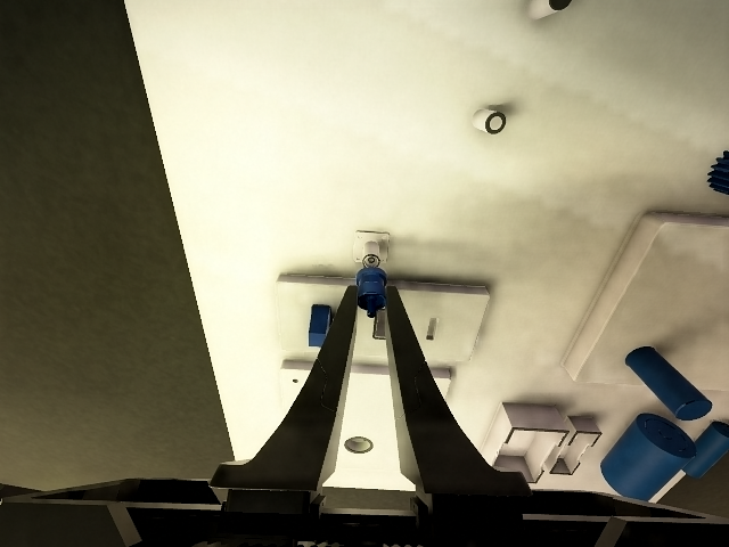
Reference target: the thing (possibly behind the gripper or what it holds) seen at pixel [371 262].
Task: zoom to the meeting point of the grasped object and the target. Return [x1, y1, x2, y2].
[300, 220, 420, 340]
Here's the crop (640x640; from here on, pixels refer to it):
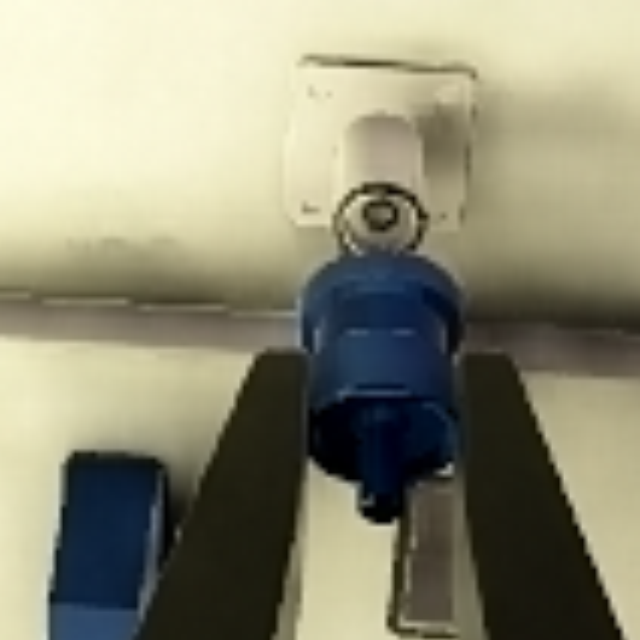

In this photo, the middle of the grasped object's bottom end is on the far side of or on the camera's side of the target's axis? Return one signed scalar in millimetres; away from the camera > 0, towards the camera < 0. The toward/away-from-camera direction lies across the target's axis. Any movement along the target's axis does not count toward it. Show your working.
Leading end at x=381, y=305, target at x=380, y=226
Gap along the axis ≈ 10.1 mm
Pushed straight on, it lands at x=380, y=247
Its miss has a component of 21.6 px away from the camera
Scale that way ≈ 9.73 px/mm
Offset = 21.6 / 9.73 = 2.2 mm
Answer: 2.2

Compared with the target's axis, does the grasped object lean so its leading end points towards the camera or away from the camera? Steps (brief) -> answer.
Leading end at x=381, y=305
20 mm back along its center line: x=381, y=493
If it were straight, that would be at x=381, y=441
The difference has a component of 58.1 px away from the camera
At about 10.6 px/mm, that's 58.1 / 10.6 = 5.5 mm
Its rear end leans asin(5.5 / 20) = 16° that way, so its leading end points towards the camera
Answer: towards

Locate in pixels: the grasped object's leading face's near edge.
x=380, y=245

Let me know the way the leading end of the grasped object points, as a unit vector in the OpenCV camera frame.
[0.01, -0.72, 0.69]

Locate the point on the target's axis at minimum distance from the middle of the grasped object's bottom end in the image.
x=380, y=282
